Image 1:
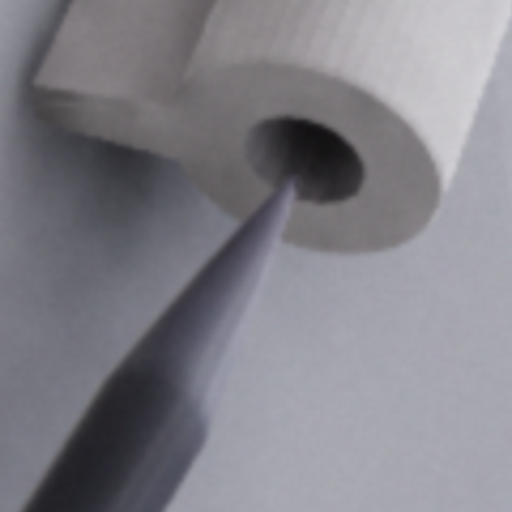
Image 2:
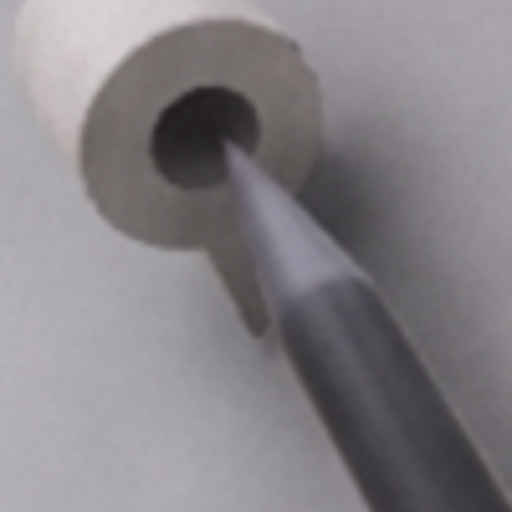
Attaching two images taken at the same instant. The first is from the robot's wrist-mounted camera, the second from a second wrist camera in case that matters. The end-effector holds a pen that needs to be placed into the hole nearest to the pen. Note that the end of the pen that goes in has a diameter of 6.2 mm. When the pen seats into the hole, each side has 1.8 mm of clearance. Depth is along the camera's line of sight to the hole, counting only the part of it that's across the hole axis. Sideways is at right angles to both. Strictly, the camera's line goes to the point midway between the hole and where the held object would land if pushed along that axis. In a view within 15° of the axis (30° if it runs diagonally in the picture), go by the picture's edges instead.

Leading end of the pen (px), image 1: [293, 179]
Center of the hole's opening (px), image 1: [303, 160]
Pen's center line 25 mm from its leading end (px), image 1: [156, 409]
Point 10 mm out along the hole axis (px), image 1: [264, 257]
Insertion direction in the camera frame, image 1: [0.32, -0.73, 0.60]
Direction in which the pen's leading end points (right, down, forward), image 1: [0.42, -0.66, 0.62]
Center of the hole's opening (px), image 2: [205, 138]
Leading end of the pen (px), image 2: [225, 142]
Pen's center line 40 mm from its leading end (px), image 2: [404, 447]
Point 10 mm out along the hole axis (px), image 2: [246, 191]
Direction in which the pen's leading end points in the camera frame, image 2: [-0.41, -0.61, 0.68]
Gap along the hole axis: 1 mm
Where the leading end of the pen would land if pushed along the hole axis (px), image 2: [222, 137]
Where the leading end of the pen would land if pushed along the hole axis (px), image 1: [297, 170]
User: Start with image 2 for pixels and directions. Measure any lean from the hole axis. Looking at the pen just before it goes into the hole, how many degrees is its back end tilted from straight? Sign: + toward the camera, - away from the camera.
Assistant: -5.1°
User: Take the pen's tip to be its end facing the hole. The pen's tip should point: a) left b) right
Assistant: a
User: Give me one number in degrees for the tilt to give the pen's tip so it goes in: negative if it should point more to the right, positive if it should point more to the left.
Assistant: +5.0°
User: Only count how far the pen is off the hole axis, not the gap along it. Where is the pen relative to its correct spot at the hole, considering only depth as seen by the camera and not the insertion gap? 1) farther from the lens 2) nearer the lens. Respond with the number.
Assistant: 1
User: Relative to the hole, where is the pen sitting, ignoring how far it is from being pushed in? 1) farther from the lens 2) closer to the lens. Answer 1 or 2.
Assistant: 1
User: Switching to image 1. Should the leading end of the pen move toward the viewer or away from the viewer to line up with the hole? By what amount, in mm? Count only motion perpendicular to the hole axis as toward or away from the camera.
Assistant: Toward, 2 mm
